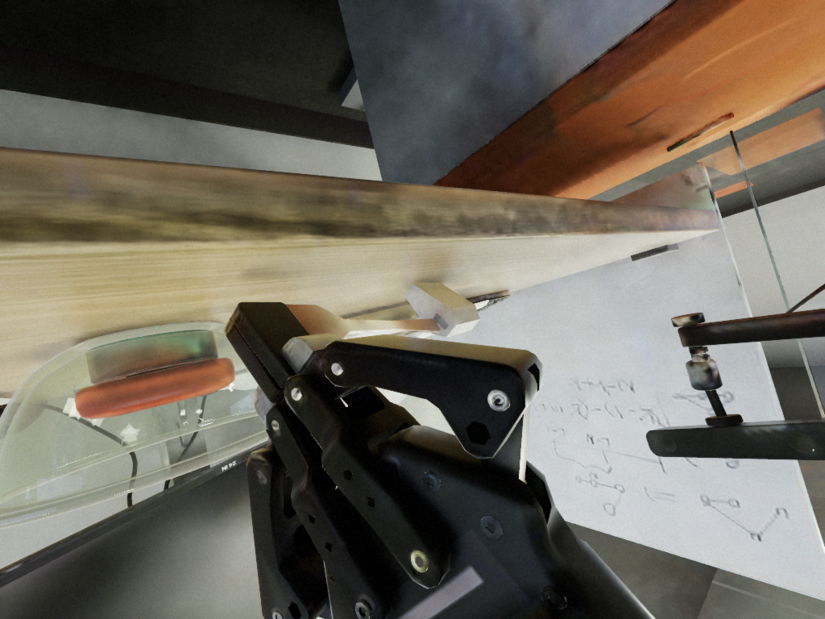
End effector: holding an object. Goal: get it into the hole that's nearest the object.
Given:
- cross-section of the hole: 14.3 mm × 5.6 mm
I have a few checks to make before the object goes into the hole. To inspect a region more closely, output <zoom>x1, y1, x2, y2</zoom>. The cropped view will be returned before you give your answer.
<zoom>370, 280, 470, 380</zoom>
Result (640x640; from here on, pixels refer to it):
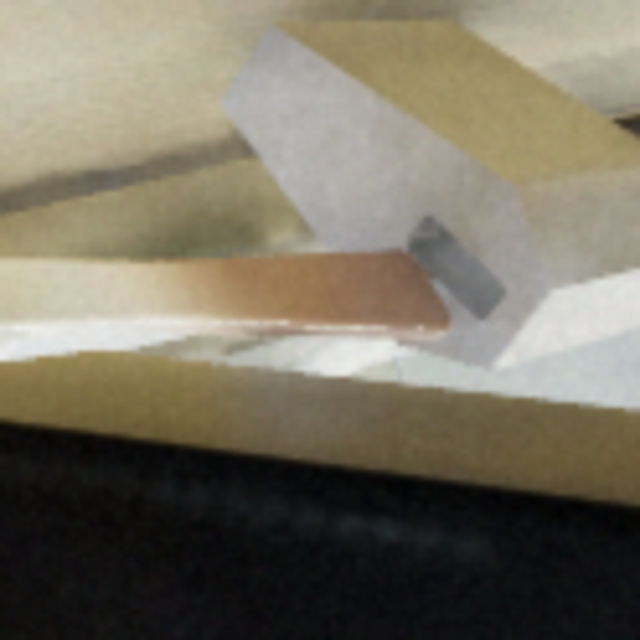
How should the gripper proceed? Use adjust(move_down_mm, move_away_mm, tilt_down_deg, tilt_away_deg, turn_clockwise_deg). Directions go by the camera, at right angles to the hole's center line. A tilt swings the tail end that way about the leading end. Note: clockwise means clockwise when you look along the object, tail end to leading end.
adjust(-2.5, -2.0, 5, 4, -14)
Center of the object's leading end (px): (428, 294)
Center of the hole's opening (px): (454, 267)
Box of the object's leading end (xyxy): [396, 249, 460, 339]
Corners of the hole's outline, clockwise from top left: (427, 210), (509, 290), (483, 324), (401, 244)
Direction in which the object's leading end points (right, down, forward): [0.50, 0.04, 0.86]
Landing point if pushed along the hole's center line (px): (445, 290)
